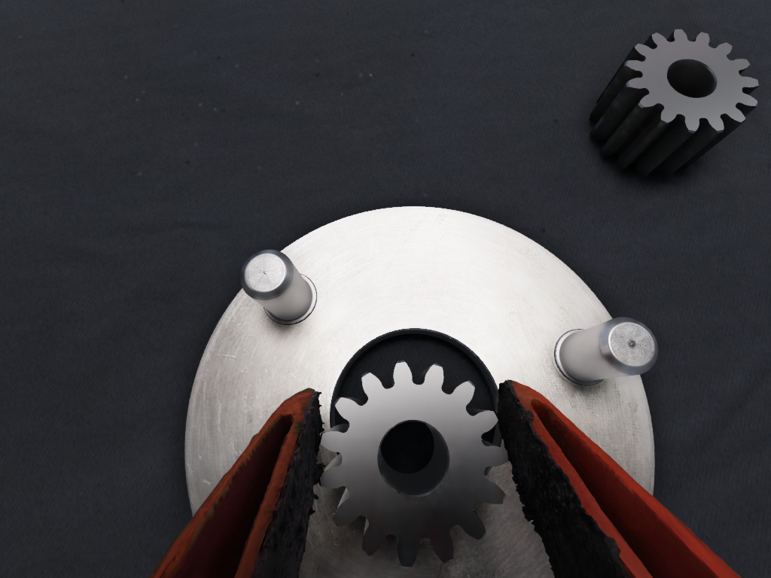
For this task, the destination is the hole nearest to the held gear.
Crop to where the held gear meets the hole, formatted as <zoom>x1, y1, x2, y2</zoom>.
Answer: <zoom>210, 148, 640, 578</zoom>
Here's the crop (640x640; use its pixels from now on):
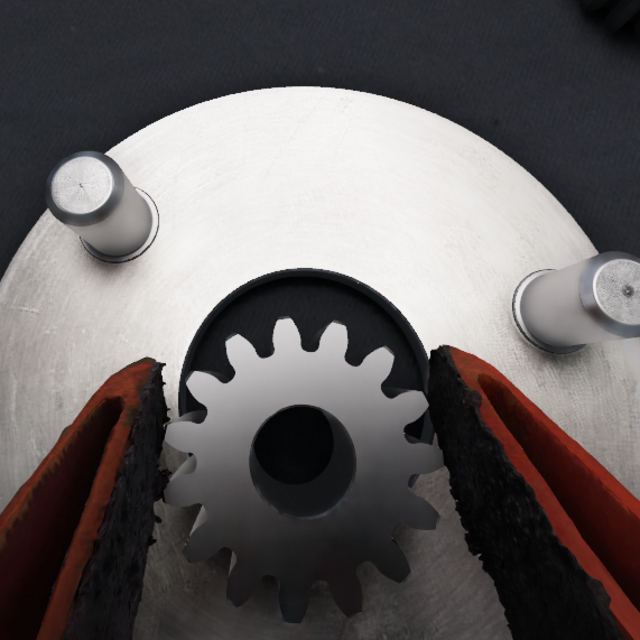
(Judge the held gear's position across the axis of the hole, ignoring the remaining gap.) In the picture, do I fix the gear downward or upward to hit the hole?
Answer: Fix it upward in the picture.
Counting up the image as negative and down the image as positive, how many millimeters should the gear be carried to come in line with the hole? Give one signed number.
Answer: -8 mm
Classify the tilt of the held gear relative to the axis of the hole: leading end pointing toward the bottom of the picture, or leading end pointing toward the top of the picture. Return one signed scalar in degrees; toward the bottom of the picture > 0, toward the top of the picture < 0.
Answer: -1
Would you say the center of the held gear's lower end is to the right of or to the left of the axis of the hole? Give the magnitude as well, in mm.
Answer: Left, 3 mm
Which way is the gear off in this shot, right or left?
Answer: It's off to the left.
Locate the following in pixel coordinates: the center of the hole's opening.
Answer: [307, 395]
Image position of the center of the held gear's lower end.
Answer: [293, 440]
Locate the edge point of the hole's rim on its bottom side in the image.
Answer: [310, 538]
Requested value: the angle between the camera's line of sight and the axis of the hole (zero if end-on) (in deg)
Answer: 3°
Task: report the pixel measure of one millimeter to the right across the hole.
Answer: 5.0
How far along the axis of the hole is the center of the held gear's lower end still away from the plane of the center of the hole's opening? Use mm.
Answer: Hard to tell from nearly end-on: about 0 to 10 mm. A side view would help.
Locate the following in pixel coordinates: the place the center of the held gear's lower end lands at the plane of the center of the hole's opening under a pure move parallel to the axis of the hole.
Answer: [293, 439]
